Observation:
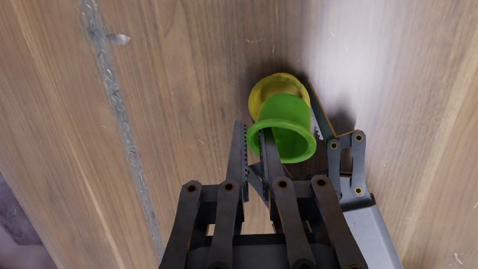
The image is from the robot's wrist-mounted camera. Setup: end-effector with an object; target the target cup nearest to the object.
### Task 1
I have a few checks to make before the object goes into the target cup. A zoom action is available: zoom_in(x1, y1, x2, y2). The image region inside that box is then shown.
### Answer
zoom_in(240, 30, 360, 150)
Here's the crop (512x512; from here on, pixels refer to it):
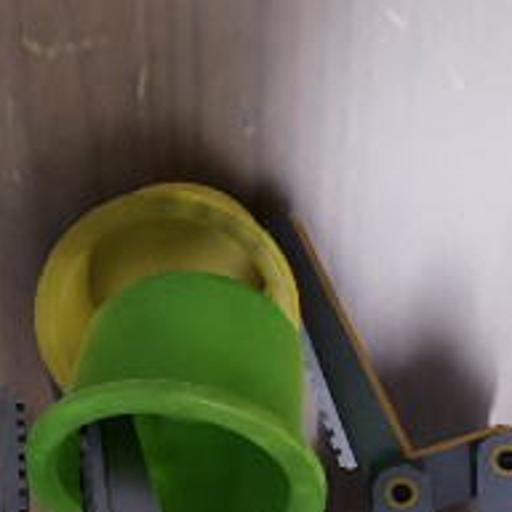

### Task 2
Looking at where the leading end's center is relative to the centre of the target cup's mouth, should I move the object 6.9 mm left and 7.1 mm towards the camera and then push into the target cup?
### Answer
No. That move goes the wrong way. Tilt the object's tail end 26 degrees towards the camera, pivoting on its leading end. Shift the object 6.9 mm left and 7.1 mm away from the camera. Then slide it straight in.

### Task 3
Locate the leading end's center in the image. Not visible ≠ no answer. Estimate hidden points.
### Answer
(195, 341)

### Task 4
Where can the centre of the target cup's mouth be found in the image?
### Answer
(162, 323)

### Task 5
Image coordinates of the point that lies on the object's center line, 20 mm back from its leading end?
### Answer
(180, 424)

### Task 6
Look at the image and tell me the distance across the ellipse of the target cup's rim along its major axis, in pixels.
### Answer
219

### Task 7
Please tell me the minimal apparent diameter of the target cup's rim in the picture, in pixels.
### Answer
201

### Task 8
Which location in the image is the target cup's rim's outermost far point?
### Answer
(142, 419)

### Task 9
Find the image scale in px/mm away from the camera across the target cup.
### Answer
4.5

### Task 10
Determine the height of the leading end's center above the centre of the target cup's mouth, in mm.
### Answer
23.5

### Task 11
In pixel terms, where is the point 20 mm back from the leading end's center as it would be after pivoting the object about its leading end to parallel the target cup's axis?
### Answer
(187, 385)

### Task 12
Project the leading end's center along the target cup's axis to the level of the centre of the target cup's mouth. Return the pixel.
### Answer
(202, 298)

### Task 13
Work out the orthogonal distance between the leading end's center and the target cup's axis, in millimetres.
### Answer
9.9
